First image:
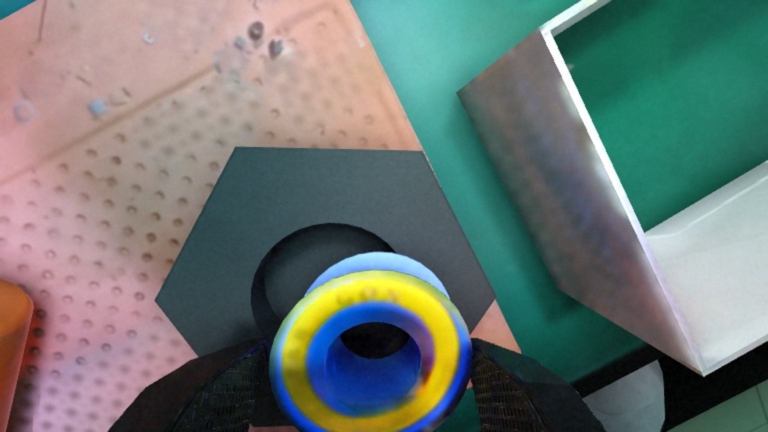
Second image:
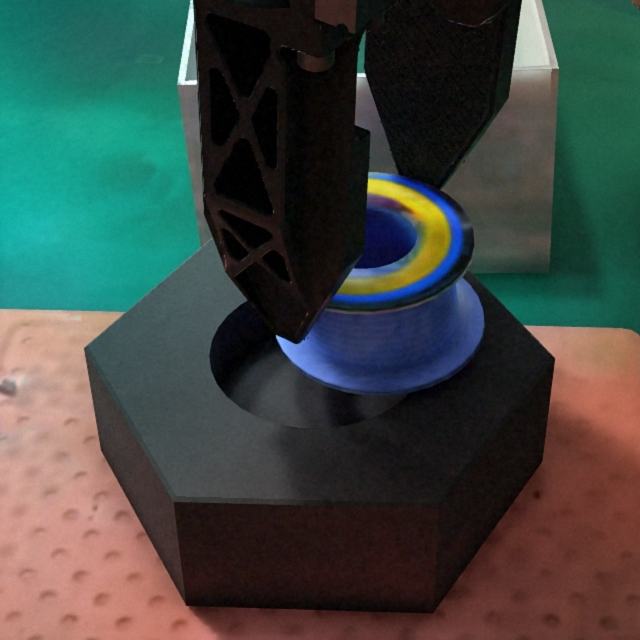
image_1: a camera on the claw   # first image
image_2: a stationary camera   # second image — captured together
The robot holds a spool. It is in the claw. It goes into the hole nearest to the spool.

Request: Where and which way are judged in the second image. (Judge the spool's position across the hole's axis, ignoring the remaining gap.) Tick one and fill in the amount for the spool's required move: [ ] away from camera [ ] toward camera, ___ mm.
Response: Toward camera, 6.6 mm
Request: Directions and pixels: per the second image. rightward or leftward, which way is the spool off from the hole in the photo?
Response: rightward
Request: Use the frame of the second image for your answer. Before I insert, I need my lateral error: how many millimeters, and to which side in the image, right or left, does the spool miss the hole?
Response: 12.5 mm, right
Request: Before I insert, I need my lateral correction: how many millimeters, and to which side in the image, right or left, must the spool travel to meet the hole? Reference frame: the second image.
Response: 12.5 mm, left
